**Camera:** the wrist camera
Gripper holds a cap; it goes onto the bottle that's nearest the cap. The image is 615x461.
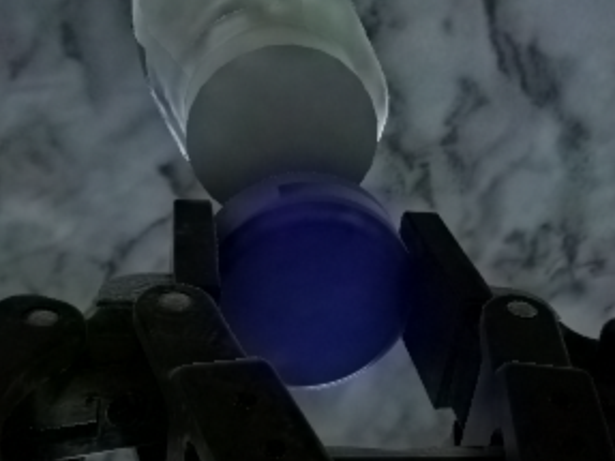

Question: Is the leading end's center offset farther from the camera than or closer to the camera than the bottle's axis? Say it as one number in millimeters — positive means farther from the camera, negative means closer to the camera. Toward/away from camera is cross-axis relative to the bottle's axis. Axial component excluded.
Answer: 25.1
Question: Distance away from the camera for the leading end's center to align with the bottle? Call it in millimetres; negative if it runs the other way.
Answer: -25.1
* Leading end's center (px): (298, 262)
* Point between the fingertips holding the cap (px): (301, 248)
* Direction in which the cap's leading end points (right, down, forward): [0.00, -0.44, 0.90]
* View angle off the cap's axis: 29 degrees
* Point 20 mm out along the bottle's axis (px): (295, 179)
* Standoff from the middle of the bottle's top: 2.8 mm
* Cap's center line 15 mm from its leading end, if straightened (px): (308, 302)
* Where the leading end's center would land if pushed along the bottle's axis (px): (297, 256)
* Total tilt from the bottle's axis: 1 degree
